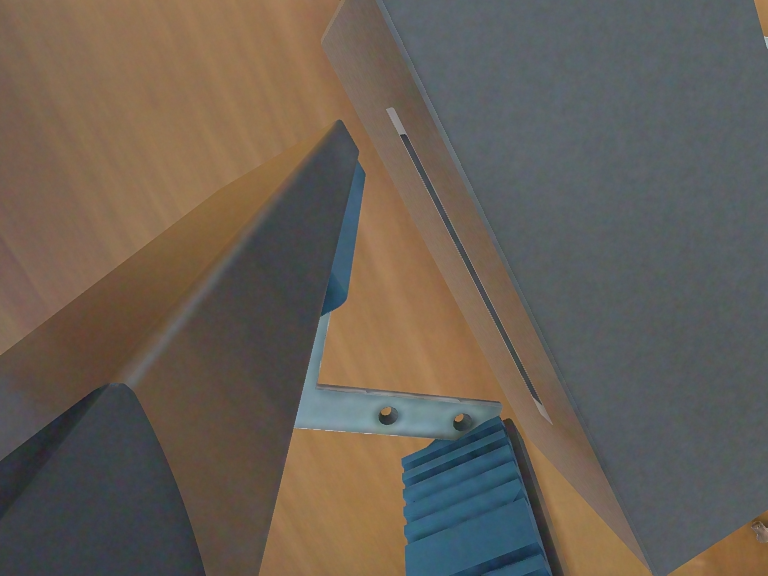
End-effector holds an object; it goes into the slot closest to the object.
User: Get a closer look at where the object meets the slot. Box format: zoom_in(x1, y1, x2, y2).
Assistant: zoom_in(200, 0, 640, 440)
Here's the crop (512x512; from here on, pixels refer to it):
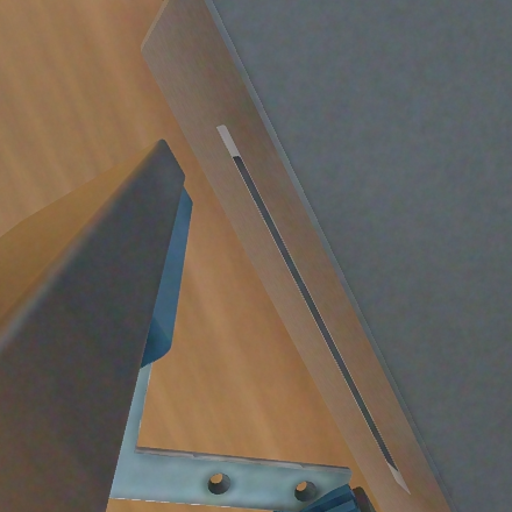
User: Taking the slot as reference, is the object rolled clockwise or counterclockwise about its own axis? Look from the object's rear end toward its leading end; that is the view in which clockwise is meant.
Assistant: Clockwise
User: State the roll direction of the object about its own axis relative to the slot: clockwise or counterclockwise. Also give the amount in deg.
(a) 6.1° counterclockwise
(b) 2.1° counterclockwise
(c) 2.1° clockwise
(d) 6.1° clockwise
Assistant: c
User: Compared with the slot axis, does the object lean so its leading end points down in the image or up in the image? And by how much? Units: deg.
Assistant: 4.3° up
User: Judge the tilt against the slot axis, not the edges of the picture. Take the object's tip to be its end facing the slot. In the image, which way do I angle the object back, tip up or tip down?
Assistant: Tip down
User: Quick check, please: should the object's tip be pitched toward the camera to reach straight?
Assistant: No
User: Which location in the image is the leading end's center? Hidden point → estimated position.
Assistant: (273, 351)
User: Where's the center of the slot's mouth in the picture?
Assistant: (321, 325)
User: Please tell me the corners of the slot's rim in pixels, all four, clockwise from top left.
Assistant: (232, 156), (239, 155), (399, 473), (386, 461)
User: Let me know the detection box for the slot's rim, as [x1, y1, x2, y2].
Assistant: [232, 155, 399, 473]
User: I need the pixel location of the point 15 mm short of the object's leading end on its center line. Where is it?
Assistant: (188, 411)
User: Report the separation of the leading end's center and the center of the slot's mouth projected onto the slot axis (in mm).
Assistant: 7.9
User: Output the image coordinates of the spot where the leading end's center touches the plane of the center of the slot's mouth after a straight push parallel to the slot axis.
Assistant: (320, 323)
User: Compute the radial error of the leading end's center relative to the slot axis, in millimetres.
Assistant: 0.3
